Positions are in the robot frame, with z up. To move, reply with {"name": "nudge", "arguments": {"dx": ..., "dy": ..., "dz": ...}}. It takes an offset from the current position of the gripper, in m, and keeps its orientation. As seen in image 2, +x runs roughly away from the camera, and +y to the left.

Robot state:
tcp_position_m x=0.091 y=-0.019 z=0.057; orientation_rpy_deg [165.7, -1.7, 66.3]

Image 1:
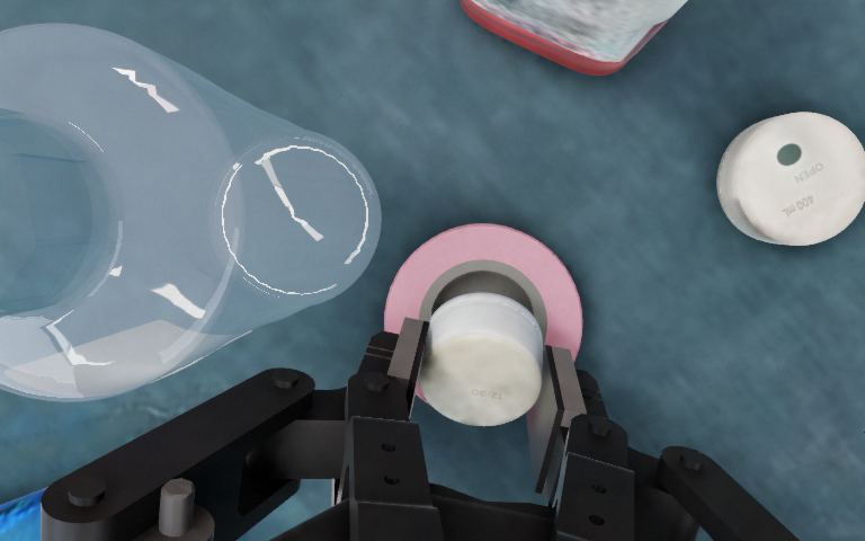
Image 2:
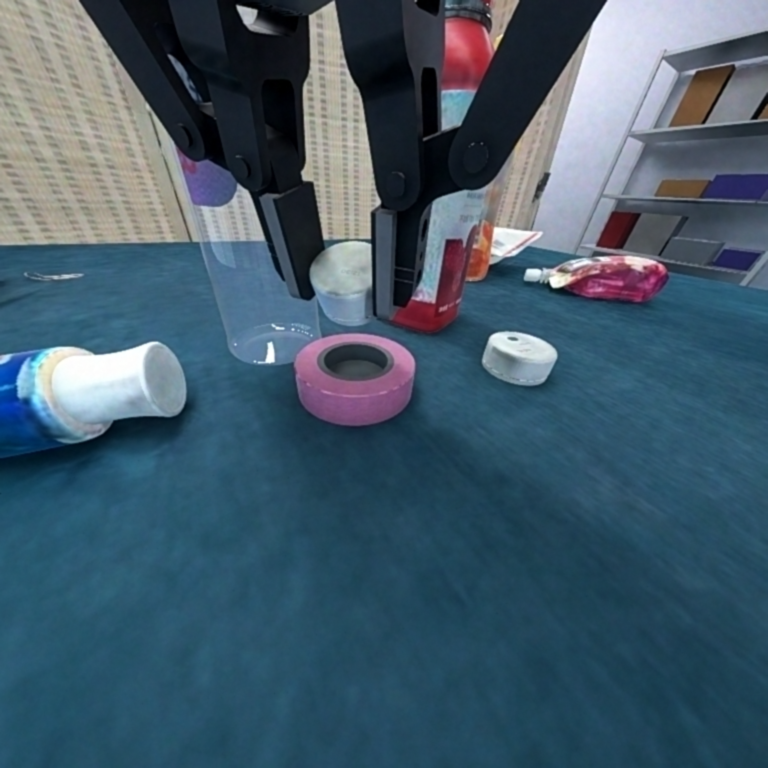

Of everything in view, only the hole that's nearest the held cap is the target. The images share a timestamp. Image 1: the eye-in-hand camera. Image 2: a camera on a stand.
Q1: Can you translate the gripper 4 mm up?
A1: {"name": "nudge", "arguments": {"dx": 0.000, "dy": 0.000, "dz": 0.004}}
